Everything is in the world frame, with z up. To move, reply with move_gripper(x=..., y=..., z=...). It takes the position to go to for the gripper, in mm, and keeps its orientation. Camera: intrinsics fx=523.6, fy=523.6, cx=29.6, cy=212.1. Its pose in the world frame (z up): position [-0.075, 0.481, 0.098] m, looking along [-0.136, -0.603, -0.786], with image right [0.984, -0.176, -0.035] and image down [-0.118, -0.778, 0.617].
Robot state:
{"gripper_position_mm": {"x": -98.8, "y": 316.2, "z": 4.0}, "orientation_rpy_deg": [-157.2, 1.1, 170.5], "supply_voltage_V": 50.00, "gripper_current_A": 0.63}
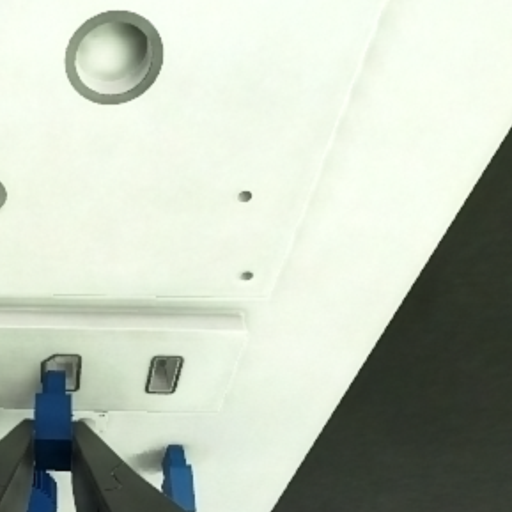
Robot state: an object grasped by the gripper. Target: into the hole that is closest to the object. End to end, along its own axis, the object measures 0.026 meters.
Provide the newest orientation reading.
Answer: [-157.2, 1.1, 170.5]
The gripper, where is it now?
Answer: {"x": -98.8, "y": 316.2, "z": 4.0}
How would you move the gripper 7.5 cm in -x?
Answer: move_gripper(x=-173.8, y=316.2, z=4.0)
